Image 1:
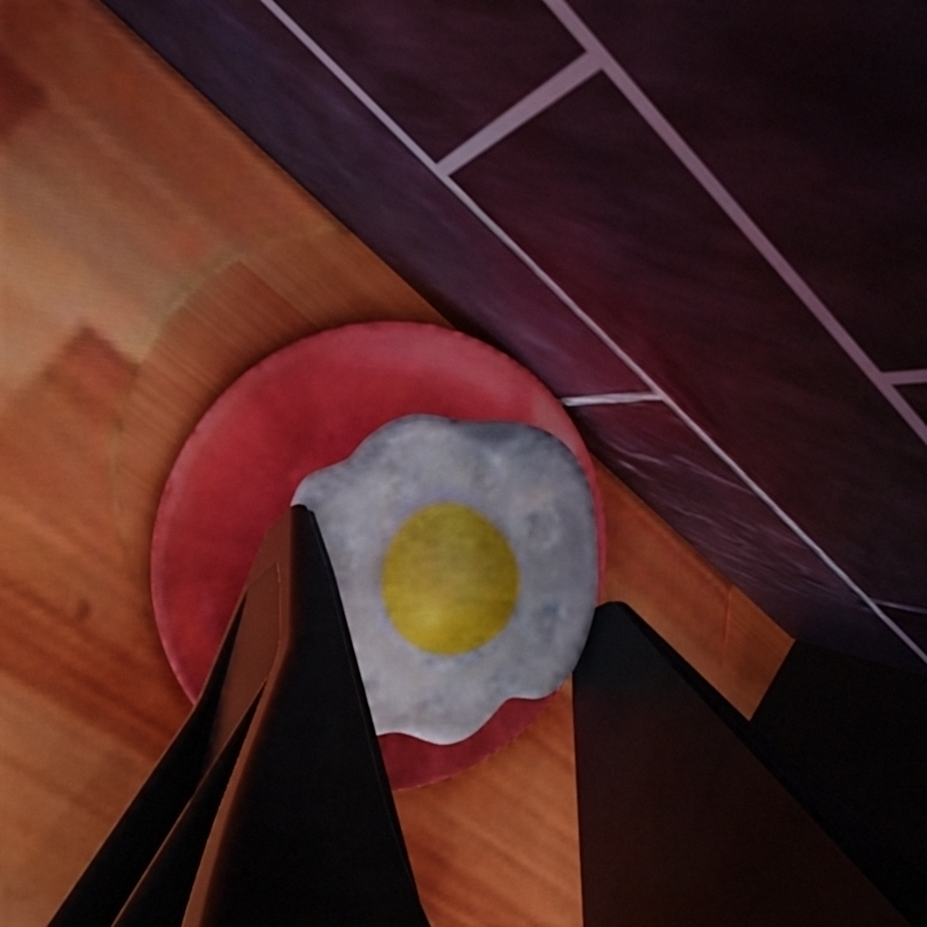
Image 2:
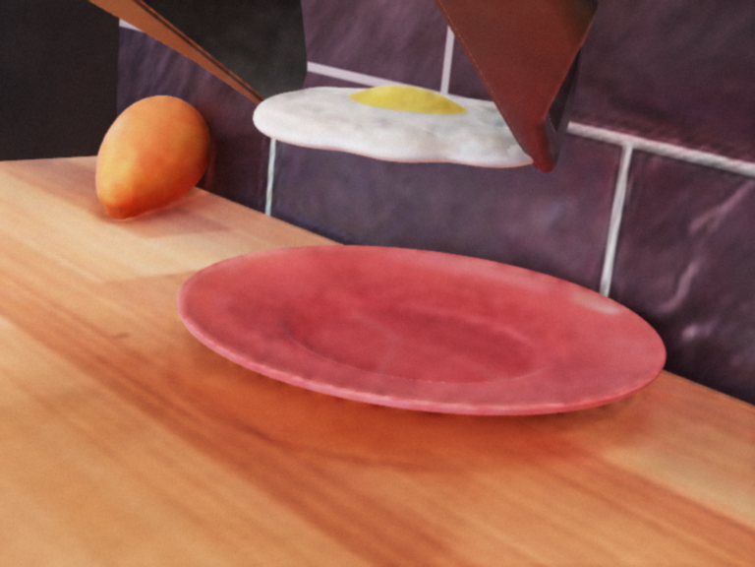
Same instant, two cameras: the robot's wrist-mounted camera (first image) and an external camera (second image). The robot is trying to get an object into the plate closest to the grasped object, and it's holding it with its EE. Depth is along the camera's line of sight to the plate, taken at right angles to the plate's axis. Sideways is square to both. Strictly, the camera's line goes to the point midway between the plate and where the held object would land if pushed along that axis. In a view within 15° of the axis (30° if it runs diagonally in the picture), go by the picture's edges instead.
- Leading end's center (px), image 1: (438, 574)
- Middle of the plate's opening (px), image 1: (408, 561)
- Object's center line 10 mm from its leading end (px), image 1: (463, 584)
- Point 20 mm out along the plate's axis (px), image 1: (448, 576)
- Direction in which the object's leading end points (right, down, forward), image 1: [-0.41, -0.05, 0.91]
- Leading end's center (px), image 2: (405, 138)
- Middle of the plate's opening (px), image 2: (424, 314)
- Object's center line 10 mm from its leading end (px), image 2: (411, 86)
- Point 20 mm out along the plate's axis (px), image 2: (435, 216)
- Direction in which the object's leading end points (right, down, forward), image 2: [-0.09, 0.95, 0.31]
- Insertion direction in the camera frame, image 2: [-0.10, 0.95, 0.29]
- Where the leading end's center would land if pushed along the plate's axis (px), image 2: (388, 304)
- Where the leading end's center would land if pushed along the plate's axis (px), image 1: (371, 549)
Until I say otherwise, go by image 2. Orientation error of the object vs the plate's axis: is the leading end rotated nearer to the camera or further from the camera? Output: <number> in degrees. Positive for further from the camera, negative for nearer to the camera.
+1
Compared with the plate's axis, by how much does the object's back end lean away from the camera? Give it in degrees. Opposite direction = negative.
-1
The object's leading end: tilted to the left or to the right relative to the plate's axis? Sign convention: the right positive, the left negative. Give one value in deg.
0
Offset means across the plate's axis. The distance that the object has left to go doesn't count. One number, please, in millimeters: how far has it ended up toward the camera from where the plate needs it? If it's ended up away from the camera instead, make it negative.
-3.8 mm
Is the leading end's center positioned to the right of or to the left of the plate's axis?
Left
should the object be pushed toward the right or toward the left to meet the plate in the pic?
toward the right
